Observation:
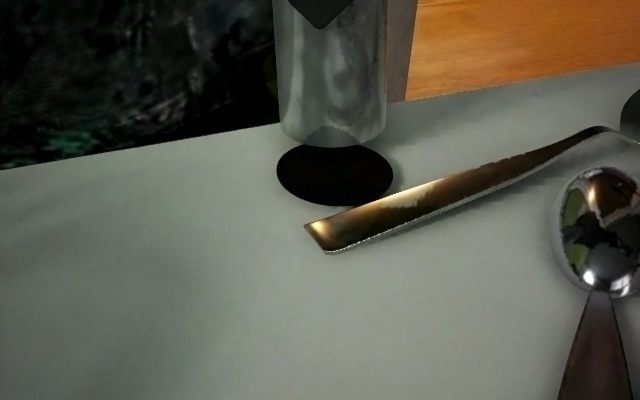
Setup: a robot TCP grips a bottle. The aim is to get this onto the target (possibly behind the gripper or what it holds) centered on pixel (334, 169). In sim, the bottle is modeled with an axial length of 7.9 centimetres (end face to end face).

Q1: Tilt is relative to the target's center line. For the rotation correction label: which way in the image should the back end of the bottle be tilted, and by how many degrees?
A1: Right, 4°

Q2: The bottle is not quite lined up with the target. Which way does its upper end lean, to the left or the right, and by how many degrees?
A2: To the left, 4°

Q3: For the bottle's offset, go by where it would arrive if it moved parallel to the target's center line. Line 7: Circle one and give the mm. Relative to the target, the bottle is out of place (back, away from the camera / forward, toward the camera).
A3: Back, away from the camera, 22.0 mm

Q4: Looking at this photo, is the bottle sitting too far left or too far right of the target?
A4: It's sitting too far left.

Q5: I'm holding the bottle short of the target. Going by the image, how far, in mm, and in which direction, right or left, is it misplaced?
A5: 1.6 mm, left
